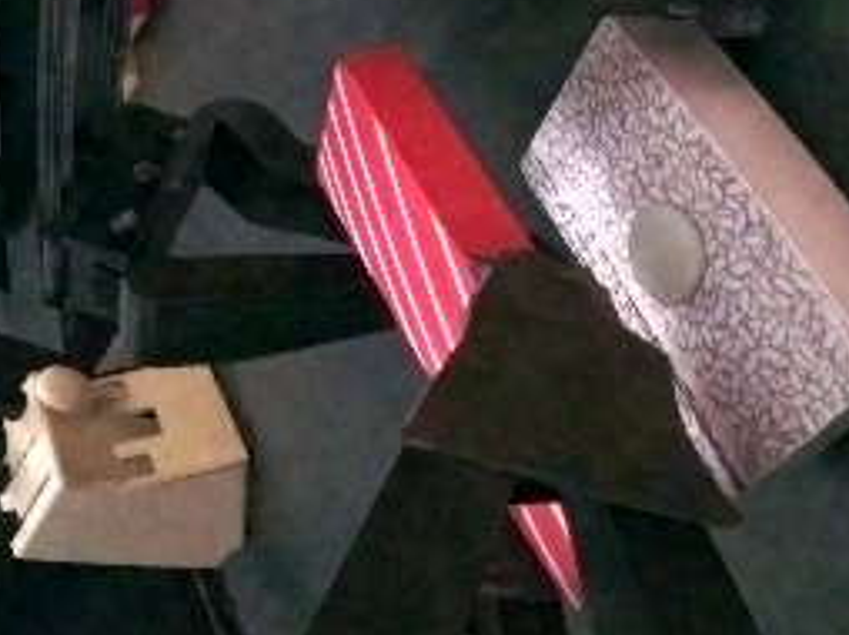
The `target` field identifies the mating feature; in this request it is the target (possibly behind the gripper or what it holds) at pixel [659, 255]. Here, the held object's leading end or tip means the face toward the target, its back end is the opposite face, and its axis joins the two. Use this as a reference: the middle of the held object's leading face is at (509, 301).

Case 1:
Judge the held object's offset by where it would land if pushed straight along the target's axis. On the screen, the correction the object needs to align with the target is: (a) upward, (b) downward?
(a) upward
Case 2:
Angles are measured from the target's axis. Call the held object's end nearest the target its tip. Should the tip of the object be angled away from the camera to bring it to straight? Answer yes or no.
yes
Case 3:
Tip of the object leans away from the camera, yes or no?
No
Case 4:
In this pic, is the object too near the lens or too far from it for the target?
Too far
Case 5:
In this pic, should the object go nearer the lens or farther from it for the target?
Nearer
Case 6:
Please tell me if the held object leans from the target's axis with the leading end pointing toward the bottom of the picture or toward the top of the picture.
up
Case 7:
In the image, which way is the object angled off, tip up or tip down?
Tip up
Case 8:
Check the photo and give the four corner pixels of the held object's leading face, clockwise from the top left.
(398, 40), (719, 516), (629, 576), (369, 158)
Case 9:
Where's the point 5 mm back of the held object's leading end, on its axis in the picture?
(477, 313)
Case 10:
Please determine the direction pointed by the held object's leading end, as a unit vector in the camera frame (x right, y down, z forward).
[0.78, -0.32, 0.53]
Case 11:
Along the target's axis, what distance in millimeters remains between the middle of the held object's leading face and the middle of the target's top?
26 mm
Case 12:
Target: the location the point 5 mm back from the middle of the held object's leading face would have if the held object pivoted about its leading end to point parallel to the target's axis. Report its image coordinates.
(477, 308)
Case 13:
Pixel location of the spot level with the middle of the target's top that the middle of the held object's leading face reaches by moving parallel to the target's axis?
(651, 269)
